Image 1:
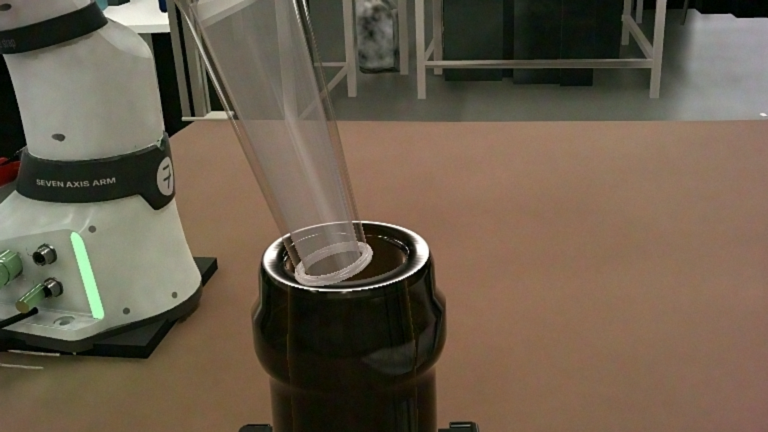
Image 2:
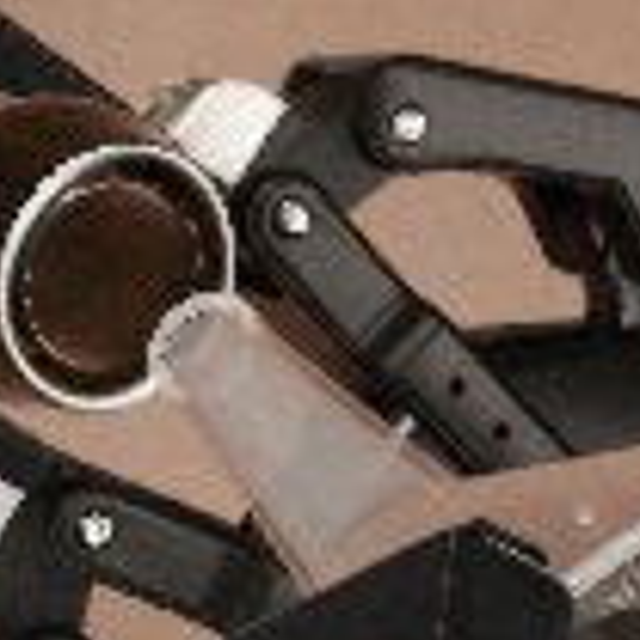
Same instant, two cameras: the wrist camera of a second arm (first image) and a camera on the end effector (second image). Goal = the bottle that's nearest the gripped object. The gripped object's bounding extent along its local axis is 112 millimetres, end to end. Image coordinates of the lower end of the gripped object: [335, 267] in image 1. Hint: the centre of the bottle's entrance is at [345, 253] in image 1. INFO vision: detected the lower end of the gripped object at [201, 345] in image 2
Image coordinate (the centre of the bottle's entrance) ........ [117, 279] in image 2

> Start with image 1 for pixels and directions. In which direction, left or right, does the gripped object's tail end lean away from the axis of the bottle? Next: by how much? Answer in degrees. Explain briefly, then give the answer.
Leading end at [335, 267]
30 mm back along its center line: [270, 79]
If it were straight, that would be at [321, 71]
The difference has a component of 51.7 px left
At about 7.24 px/mm, that's 51.7 / 7.24 = 7.1 mm
Its tail end leans asin(7.1 / 30) = 14° that way, so its leading end points right
So: Left, 14°
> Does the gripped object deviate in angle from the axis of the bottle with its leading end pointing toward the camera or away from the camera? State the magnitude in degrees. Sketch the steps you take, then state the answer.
If it were straight, the gripped object would be seen about 65° from end-on
It's seen about 67° from end-on
Its tail end leans 67 - 65 = 2° away from the camera, so its leading end points toward the camera
So: Toward, 2°
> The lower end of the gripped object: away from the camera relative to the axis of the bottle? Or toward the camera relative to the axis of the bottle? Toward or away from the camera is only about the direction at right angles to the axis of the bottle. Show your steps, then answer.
Image 1: leading end at [335, 267], bottle at [345, 253]
Image 2: leading end at [201, 345], bottle at [117, 279]
Let g be the gap along the axis, d the offset away from image 1's camera, and s the offset to the right in image 1
s ≈ -1.9 mm
In image 1 it looks -2.1 mm out along the axis: 0.91 g + 0.41 d = -2.1
In image 2 it looks 10.5 mm out along the axis: 0.55 g - 0.83 d + 0.08 s = 10.5
Solving: g = 2.7 mm, d = -11.1 mm
So: Toward
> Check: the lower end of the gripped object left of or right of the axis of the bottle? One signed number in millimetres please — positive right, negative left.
-1.9
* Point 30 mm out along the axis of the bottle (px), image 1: [334, 73]
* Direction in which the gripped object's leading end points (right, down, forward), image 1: [0.28, 0.89, 0.35]
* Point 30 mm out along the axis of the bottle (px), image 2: [290, 351]
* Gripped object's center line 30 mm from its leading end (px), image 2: [334, 488]
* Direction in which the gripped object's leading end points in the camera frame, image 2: [-0.34, -0.48, 0.81]
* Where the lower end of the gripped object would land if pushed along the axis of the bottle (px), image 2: [186, 339]
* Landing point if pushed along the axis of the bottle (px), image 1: [336, 283]
